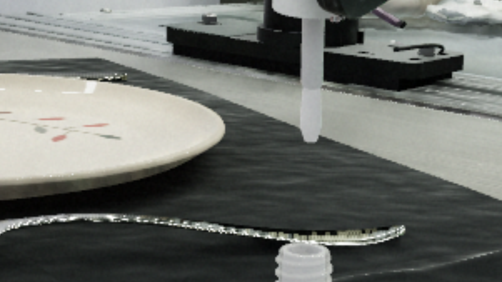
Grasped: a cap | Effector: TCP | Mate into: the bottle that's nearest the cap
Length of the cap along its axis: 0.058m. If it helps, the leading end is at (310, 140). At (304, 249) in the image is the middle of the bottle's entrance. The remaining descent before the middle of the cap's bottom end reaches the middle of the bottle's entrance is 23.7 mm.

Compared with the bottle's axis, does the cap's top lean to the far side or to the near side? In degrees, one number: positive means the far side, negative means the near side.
-8
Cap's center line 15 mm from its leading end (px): (312, 69)
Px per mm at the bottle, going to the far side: 1.4
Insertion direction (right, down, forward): [-0.08, 0.97, 0.24]
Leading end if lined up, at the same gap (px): (310, 138)
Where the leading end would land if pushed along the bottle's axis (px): (304, 252)
